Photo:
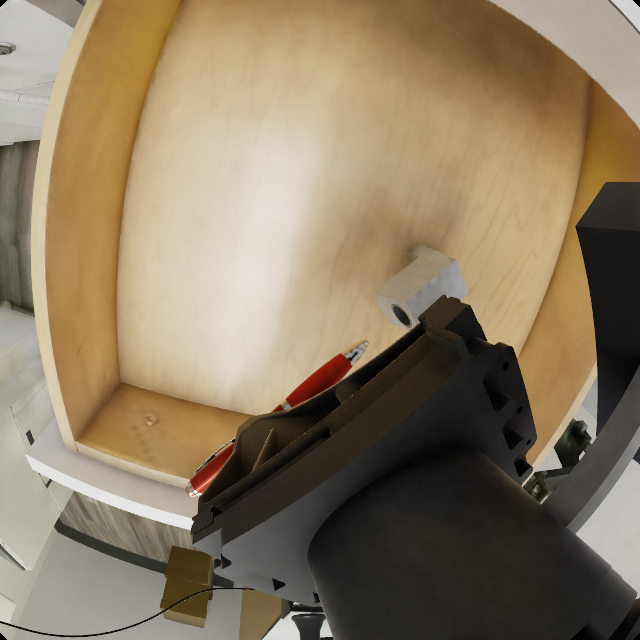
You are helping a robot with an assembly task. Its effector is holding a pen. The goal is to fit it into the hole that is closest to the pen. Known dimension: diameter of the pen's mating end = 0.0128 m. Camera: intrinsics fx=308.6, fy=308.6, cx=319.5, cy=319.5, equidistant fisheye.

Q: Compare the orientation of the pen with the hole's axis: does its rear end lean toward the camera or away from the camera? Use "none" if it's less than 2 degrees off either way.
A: none

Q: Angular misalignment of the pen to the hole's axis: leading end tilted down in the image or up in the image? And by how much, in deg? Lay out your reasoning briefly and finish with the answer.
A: Leading end at (367, 341)
50 mm back along its center line: (297, 402)
If it were straight, that would be at (293, 399)
The difference has a component of 5.0 px down in the image
At about 1.9 px/mm, that's 5.0 / 1.9 = 2.6 mm
Its rear end leans asin(2.6 / 50) = 3° that way, so its leading end points up in the image
So: up, 3 degrees
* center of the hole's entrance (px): (401, 316)
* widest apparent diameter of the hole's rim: 25 px
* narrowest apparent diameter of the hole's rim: 9 px
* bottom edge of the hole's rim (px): (409, 325)
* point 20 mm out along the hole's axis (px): (374, 338)
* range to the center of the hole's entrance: 17.1 cm
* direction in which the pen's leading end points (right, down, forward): [0.75, -0.65, 0.14]
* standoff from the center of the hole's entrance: 23.3 mm
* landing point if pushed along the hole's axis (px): (398, 315)
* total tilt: 3 degrees
